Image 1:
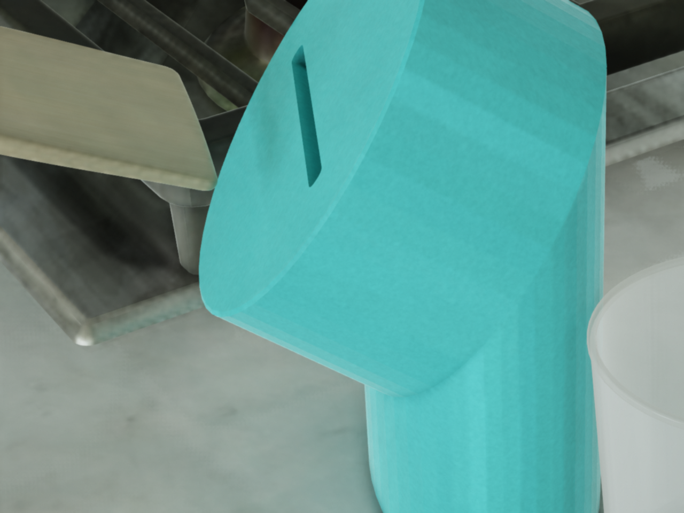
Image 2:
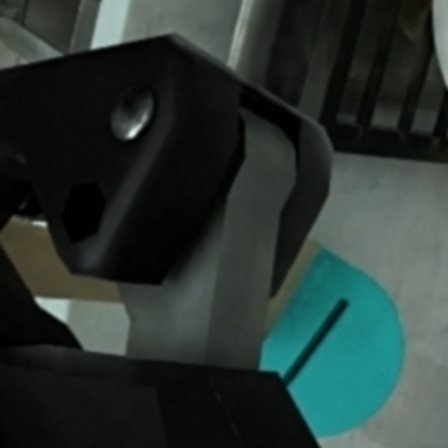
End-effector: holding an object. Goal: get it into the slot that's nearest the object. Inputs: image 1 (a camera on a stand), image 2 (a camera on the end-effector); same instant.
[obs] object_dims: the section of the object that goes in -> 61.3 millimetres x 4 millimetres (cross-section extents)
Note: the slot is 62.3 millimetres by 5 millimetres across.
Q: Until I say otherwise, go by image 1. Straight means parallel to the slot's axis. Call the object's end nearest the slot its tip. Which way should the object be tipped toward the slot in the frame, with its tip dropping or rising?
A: dropping
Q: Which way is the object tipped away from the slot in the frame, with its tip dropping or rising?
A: rising
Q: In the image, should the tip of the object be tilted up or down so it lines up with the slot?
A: down
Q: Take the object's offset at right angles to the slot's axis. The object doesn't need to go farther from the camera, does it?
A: No, it doesn't.
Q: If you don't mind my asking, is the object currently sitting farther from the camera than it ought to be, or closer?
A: farther
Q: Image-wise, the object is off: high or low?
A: Low
